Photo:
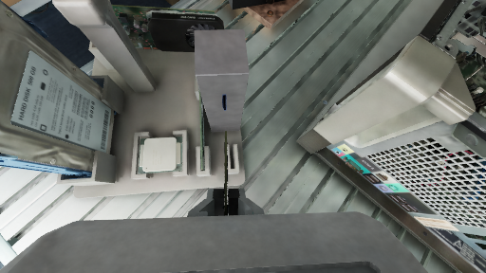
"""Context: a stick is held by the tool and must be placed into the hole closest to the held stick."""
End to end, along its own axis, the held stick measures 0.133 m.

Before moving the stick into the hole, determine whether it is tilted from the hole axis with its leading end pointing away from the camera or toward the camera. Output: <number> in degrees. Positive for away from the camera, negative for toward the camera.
0
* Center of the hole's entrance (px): (224, 103)
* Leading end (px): (226, 136)
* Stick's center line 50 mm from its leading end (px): (225, 191)
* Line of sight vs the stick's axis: 74 degrees
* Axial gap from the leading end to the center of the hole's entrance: 33.2 mm
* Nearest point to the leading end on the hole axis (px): (226, 135)
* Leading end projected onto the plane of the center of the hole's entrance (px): (223, 103)
